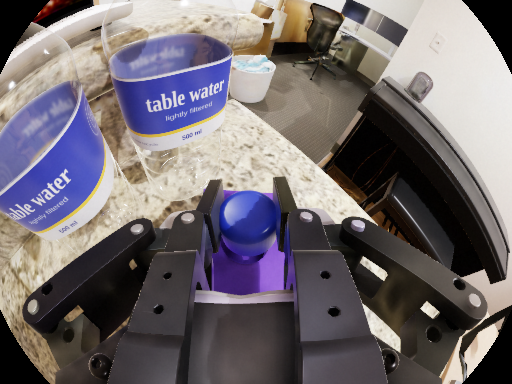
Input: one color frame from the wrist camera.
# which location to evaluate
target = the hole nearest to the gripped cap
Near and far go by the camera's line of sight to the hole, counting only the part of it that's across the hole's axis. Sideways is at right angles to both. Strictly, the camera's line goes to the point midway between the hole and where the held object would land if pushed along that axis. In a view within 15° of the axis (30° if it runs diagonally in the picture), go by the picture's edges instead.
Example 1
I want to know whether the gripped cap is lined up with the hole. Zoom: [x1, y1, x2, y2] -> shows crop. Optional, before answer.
[180, 180, 290, 290]
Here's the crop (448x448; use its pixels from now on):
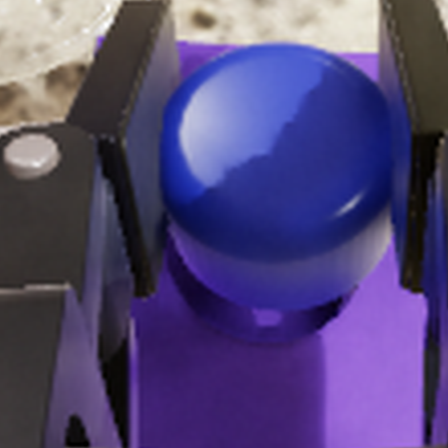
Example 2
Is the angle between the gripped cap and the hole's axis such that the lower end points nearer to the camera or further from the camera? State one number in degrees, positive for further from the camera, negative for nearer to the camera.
-2
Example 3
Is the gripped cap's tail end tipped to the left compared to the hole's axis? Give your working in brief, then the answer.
Lower end at [282, 205]
20 mm back along its center line: [273, 128]
If it were straight, that would be at [310, 151]
The difference has a component of 43.1 px to the left
At about 8.62 px/mm, that's 43.1 / 8.62 = 5.0 mm
Its tail end leans asin(5.0 / 20) = 14° that way, so its lower end points to the right
Answer: Yes
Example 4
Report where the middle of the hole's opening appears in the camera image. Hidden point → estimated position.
[266, 242]
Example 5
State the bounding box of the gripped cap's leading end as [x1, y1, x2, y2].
[171, 111, 395, 312]
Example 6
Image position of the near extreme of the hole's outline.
[220, 330]
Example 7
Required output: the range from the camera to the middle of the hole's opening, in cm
12.8 cm
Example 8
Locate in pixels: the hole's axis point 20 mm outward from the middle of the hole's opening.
[287, 202]
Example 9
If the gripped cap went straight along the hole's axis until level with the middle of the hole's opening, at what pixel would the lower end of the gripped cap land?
[263, 242]
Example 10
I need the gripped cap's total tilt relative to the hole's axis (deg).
15°
